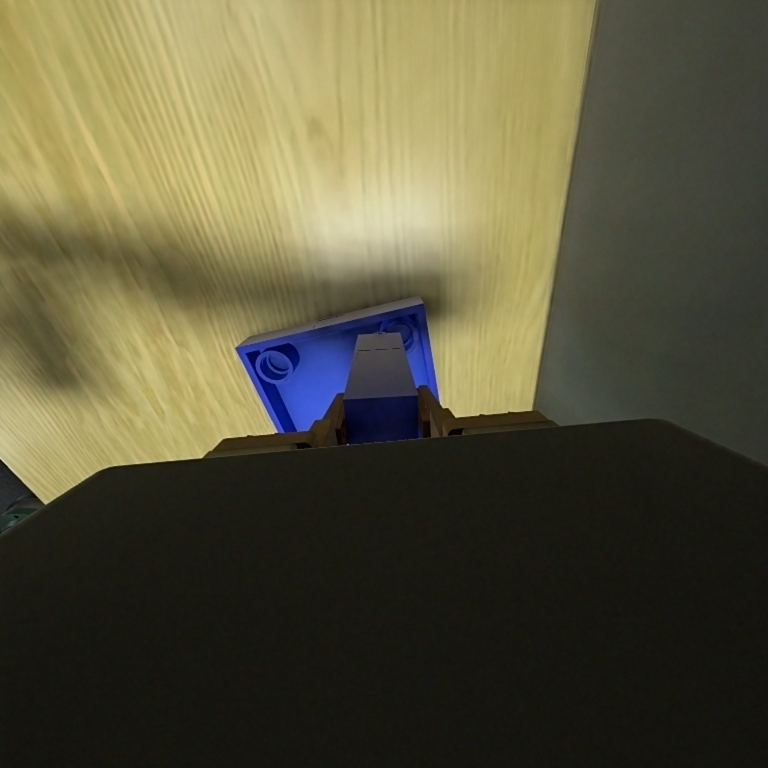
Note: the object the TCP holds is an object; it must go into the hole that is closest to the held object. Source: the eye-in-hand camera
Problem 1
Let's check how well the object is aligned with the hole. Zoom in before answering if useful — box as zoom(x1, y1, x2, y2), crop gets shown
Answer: zoom(320, 300, 430, 410)
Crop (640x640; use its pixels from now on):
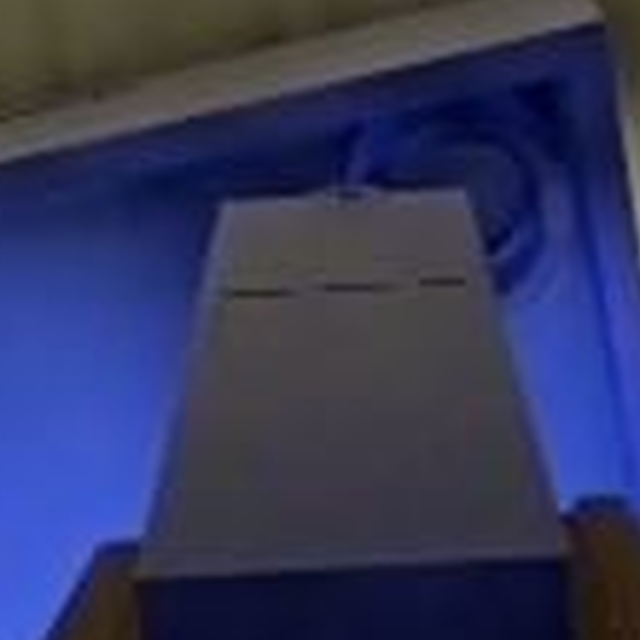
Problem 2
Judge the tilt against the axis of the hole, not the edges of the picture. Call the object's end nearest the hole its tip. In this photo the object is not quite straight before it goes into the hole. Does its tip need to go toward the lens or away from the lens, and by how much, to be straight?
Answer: Toward the lens, 3°
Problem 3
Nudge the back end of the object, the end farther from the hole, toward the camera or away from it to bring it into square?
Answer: Away from it
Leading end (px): (347, 253)
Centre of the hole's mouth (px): (462, 227)
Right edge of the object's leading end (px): (421, 243)
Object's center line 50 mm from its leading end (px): (351, 381)
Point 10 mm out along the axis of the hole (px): (468, 251)
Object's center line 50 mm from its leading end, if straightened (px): (354, 406)
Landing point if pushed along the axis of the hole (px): (346, 230)
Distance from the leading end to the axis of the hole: 16.6 mm
